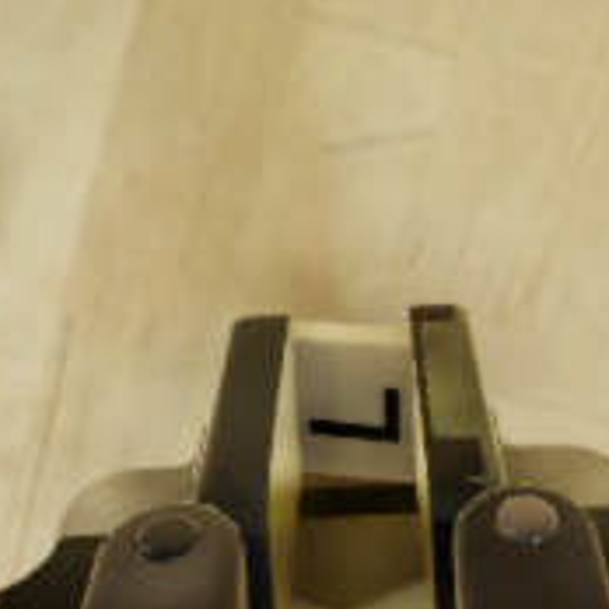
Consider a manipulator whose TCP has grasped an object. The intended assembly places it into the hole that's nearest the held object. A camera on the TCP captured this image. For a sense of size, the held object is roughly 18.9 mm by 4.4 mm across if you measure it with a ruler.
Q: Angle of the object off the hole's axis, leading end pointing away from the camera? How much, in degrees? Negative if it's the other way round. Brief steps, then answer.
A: If it were straight, the object would be seen about 55° from end-on
It's seen about 55° from end-on
Its tail end leans 55 - 55 = 0°
Answer: 0
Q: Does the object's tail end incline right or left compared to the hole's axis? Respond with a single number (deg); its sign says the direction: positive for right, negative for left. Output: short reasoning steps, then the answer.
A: Leading end at (364, 470)
10 mm back along its center line: (360, 398)
If it were straight, that would be at (360, 398)
The difference has a component of 0.4 px left
At about 8.17 px/mm, that's 0.4 / 8.17 = 0.0 mm
Its tail end leans asin(0.0 / 10) = 0° that way
Answer: 0
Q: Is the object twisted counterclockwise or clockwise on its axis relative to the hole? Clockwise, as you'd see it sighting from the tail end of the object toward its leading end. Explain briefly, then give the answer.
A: Across its leading end, its midline runs from (291, 463) to (438, 477)
Matched to the hole, that would run from (288, 473) to (439, 466)
So it's rolled about 13° clockwise
Answer: Clockwise
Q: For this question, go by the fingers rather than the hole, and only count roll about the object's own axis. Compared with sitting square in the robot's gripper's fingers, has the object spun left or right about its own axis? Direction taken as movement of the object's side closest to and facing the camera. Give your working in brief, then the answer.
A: Across its leading end, its midline runs from (291, 463) to (438, 477)
Square in the fingers, that would run from (288, 474) to (439, 466)
So it's rolled about 14° left
Answer: Left
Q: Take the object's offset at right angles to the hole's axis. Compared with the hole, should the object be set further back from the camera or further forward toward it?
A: Further forward
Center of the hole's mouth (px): (345, 501)
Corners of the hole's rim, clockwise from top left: (264, 489), (428, 482), (430, 513), (259, 520)
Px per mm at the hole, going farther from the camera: 5.3
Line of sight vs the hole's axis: 54 deg
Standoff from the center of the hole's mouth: 1.5 mm
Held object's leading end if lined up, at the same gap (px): (345, 490)
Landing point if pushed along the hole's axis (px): (364, 480)
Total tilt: 0 deg
